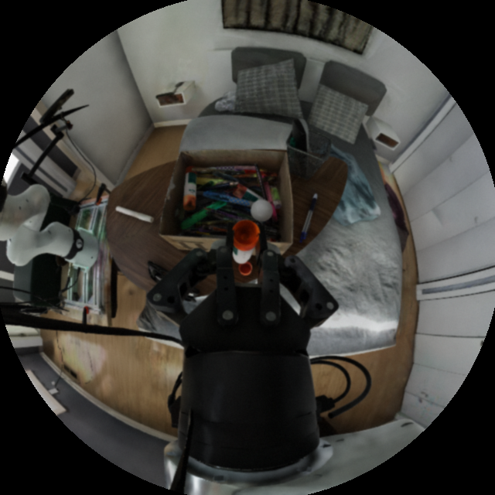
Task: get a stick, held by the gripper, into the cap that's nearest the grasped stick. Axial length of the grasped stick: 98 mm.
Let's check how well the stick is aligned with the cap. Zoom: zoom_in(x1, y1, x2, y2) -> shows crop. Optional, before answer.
zoom_in(180, 200, 280, 300)
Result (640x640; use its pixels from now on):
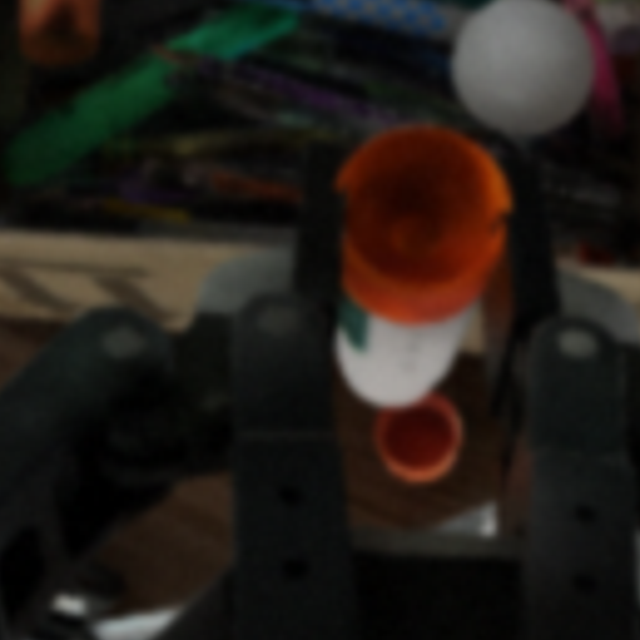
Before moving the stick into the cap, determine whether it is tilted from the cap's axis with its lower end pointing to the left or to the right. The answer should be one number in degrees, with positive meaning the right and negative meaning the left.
-5
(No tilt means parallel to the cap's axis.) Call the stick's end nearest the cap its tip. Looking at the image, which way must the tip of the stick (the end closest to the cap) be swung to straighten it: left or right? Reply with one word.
right
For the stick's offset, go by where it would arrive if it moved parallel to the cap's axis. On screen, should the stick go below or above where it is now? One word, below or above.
below
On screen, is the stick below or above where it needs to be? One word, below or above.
above
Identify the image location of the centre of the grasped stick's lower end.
(391, 355)
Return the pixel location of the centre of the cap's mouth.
(417, 430)
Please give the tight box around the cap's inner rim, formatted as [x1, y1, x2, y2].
[379, 392, 456, 469]
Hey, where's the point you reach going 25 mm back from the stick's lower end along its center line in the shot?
(397, 329)
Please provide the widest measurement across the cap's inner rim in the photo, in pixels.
79
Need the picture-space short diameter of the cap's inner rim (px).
76
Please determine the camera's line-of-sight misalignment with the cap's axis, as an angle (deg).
8
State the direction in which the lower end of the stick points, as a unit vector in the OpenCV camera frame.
[-0.08, 0.27, 0.96]
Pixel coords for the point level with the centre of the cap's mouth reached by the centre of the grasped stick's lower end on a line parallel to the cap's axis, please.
(403, 418)
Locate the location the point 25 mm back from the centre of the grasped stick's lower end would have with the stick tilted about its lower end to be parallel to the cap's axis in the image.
(387, 330)
